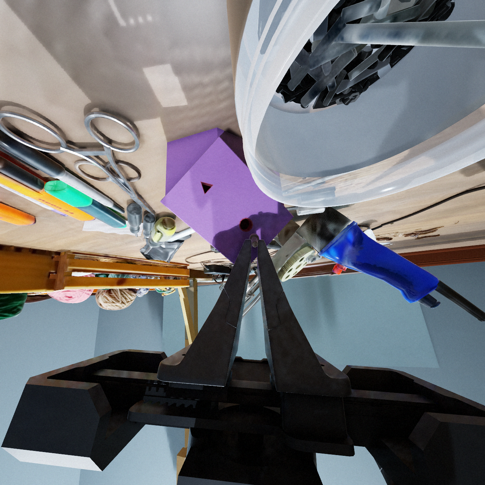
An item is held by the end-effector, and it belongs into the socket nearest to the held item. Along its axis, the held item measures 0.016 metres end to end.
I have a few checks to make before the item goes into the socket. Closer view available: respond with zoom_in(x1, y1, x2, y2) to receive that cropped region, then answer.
zoom_in(210, 170, 310, 270)
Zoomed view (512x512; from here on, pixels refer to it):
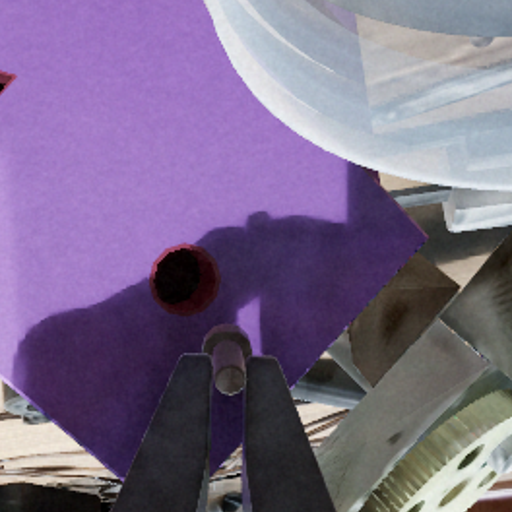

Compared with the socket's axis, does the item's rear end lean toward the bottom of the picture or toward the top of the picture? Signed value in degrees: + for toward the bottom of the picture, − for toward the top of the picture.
6

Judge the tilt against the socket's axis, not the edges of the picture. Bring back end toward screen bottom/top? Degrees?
Toward screen top, 6°
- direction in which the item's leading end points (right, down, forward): [0.03, -0.28, 0.96]

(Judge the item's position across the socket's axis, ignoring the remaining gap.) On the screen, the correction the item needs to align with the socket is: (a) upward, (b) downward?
(a) upward

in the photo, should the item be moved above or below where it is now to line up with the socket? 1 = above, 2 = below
1
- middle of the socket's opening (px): (185,280)
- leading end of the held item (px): (226,345)

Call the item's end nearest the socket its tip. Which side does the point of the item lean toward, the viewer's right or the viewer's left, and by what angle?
The viewer's right, 13°

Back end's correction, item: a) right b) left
a
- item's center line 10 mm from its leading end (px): (228,365)
